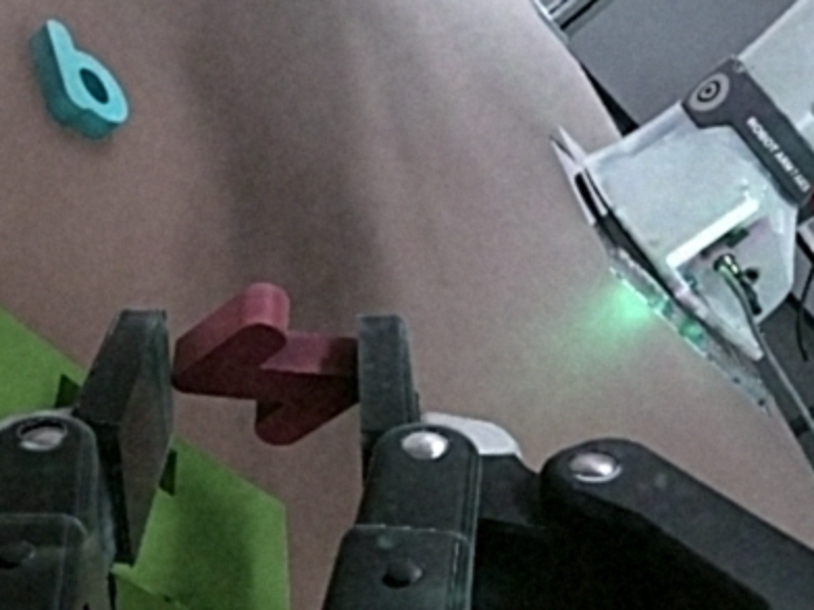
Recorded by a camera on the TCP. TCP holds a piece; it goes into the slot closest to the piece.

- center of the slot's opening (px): (117, 436)
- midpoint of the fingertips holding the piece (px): (271, 379)
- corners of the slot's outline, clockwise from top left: (61, 372), (177, 452), (174, 497), (52, 416)
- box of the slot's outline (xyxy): [52, 372, 177, 497]
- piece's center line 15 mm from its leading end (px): (286, 357)
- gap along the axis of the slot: 24.8 mm
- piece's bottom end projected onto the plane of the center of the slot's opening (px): (123, 470)
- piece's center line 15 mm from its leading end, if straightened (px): (292, 351)
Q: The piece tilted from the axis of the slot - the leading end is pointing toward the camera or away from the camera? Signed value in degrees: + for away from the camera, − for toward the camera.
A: 9
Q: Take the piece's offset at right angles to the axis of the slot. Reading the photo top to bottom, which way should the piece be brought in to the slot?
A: Toward the top
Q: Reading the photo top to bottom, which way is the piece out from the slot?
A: Toward the bottom
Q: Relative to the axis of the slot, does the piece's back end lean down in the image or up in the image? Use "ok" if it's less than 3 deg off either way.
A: ok
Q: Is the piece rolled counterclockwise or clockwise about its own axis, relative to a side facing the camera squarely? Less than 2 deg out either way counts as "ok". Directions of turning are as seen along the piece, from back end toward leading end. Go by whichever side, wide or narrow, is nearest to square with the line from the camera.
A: counterclockwise
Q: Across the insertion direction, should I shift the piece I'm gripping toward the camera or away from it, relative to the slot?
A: I should shift it away from the camera.
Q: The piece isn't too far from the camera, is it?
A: No, it isn't.
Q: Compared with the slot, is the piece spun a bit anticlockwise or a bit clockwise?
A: anticlockwise
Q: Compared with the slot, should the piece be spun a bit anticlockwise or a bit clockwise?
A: clockwise
